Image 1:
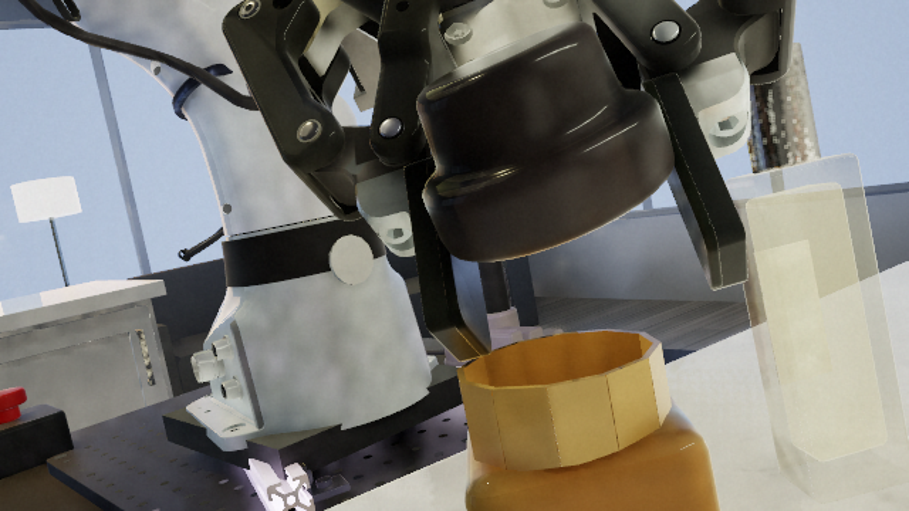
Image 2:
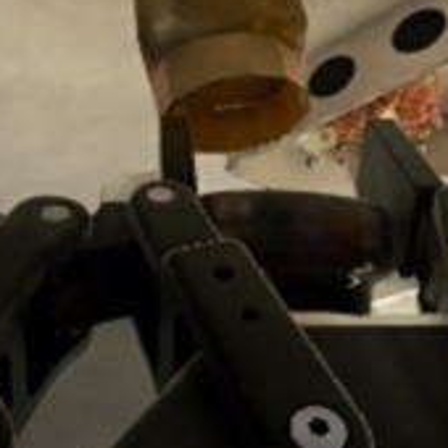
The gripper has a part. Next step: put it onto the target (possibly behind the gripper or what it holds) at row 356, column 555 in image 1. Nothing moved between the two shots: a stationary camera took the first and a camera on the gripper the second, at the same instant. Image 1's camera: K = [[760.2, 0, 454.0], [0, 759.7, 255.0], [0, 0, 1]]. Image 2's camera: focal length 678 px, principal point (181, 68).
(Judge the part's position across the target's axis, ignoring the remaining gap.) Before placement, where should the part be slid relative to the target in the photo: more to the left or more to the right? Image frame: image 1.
It should be slid more to the left.
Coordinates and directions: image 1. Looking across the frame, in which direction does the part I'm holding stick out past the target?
To the right.
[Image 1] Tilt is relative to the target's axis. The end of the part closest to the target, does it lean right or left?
It leans right.
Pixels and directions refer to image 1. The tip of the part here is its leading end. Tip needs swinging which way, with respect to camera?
Toward the camera.
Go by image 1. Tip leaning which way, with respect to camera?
Away from the camera.
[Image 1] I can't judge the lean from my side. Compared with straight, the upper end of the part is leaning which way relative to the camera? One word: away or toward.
toward
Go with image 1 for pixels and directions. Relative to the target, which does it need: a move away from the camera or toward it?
toward
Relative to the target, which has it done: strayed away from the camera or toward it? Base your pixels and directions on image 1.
away
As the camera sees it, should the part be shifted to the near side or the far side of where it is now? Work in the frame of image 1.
the near side
